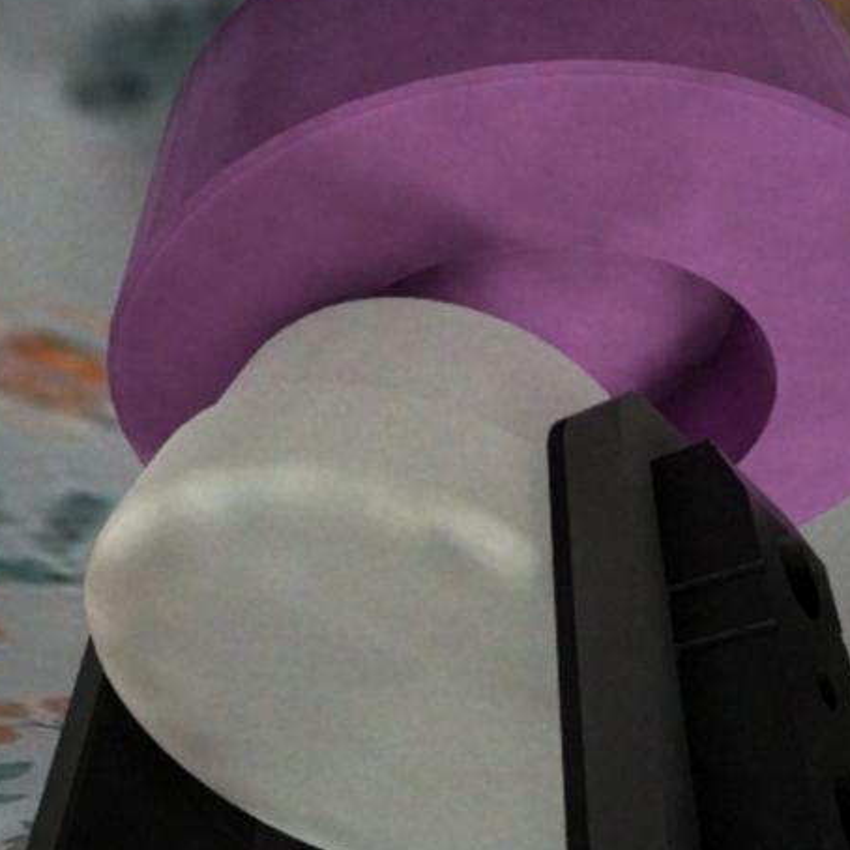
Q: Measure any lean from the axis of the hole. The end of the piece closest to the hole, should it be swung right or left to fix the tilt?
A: It should be swung left.
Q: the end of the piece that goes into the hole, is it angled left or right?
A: right
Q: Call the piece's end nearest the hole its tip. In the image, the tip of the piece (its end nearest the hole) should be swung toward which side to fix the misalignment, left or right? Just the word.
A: left
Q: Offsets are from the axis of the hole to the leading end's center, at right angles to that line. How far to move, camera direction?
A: 1.8 mm away from the camera.
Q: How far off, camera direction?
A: 1.8 mm too close to the camera.
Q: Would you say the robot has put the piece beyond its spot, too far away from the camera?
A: No
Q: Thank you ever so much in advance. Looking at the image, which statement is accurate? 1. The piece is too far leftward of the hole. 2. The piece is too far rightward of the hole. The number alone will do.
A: 1
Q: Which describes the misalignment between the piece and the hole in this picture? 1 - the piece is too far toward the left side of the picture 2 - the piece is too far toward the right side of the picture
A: 1
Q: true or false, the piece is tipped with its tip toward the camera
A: false
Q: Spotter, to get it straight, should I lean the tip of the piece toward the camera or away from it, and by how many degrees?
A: Toward the camera, 16°
